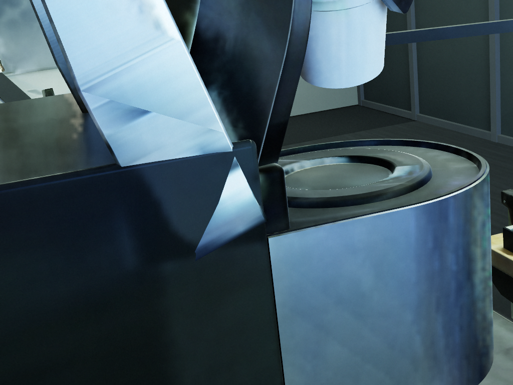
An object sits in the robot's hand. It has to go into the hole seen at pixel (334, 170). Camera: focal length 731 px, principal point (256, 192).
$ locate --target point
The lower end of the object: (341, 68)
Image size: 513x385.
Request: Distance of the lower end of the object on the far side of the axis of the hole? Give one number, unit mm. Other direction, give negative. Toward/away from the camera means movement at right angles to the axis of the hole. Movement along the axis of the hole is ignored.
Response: 7

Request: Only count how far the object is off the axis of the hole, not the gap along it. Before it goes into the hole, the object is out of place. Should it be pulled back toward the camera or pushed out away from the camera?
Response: Pulled back

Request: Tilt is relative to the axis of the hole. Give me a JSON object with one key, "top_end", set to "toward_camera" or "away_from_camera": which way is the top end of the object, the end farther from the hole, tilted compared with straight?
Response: {"top_end": "toward_camera"}

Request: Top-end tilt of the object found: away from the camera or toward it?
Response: The top end is tilted 21° toward the camera.

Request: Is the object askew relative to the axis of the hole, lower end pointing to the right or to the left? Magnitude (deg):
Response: 0°
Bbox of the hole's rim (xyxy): [274, 155, 396, 188]
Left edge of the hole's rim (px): (273, 175)
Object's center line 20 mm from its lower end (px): (338, 26)
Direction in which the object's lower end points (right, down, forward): [0.14, 0.78, 0.61]
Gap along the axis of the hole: 44 mm
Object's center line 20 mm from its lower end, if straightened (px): (337, 22)
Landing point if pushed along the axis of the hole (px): (348, 165)
